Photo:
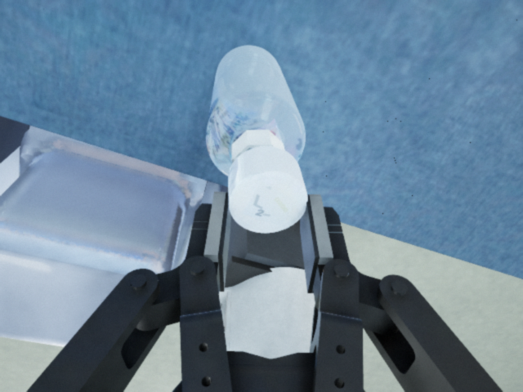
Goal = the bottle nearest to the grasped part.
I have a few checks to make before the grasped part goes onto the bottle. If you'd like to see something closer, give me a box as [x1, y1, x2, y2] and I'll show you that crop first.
[190, 100, 310, 220]
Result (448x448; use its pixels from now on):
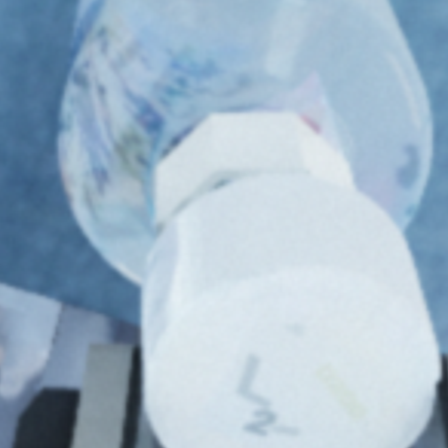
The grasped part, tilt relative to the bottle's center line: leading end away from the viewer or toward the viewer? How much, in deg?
Toward, 5°
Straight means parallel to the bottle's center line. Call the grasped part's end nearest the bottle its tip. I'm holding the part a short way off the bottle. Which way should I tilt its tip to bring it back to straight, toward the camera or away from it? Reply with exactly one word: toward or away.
away
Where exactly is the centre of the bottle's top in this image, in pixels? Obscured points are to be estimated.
(261, 263)
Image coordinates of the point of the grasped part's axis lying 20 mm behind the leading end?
(293, 388)
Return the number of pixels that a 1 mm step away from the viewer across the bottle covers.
7.0
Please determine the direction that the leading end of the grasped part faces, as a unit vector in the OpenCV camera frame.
[-0.08, -0.62, 0.78]
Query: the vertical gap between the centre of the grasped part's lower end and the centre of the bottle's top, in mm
5 mm
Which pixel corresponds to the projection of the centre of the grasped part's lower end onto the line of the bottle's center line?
(263, 282)
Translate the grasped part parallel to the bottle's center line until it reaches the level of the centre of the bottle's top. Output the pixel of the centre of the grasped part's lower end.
(274, 265)
